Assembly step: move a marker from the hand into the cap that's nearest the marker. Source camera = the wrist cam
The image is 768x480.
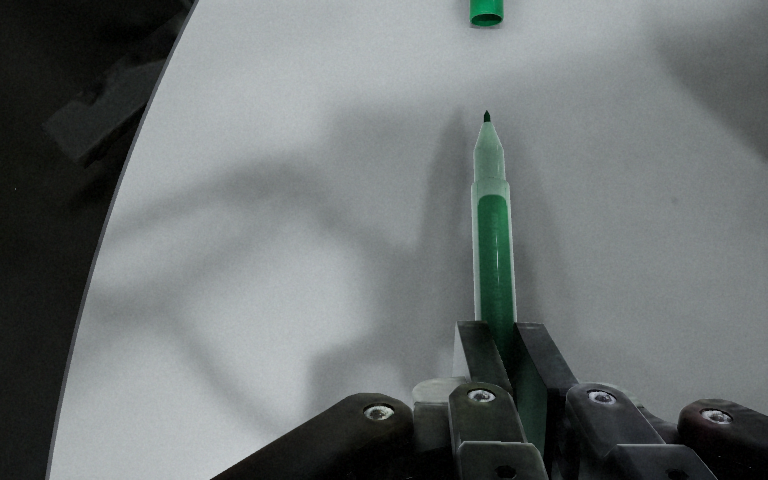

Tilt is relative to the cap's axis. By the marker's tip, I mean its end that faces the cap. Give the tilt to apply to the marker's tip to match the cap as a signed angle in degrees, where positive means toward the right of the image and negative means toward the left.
+2°

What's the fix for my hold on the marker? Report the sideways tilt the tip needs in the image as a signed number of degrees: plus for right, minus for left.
2°

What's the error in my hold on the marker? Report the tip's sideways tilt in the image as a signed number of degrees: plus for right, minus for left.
-2°

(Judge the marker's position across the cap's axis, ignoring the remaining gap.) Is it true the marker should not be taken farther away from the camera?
No

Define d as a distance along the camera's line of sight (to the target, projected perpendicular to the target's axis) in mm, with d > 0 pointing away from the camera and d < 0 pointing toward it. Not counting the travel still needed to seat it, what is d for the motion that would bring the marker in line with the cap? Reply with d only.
7.1

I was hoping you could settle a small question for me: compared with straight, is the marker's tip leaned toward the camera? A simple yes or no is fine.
No
